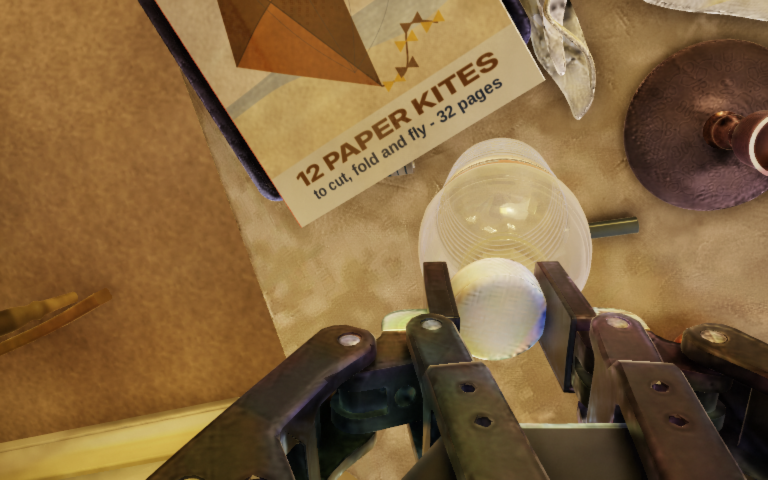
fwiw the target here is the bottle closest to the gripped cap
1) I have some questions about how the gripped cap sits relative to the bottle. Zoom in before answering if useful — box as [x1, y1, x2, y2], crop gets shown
[420, 220, 590, 390]
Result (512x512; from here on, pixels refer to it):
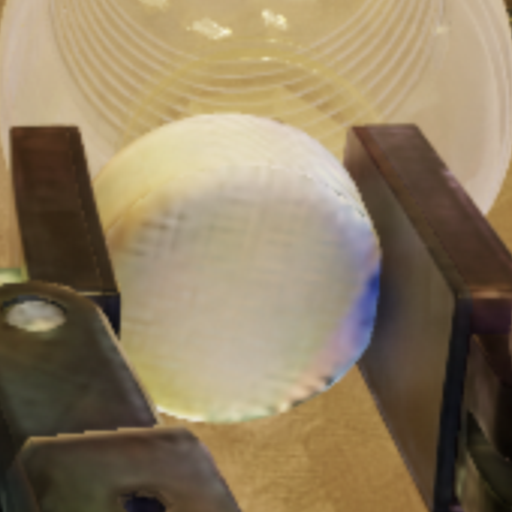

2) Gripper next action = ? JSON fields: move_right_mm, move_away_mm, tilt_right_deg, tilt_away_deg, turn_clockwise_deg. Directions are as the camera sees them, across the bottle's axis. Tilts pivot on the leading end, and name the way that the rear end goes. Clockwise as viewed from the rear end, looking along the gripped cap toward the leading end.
{"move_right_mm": 3.8, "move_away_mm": -0.8, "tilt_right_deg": -10, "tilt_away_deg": -10, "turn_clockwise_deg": 0}
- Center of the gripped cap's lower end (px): [216, 245]
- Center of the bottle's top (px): [254, 215]
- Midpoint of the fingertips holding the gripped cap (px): [208, 214]
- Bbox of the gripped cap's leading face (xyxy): [68, 112, 364, 368]
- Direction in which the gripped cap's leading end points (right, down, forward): [0.00, -0.41, 0.91]
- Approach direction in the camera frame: [0.18, -0.26, 0.95]
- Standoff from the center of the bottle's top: 0.64 cm
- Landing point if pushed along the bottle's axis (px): [216, 222]
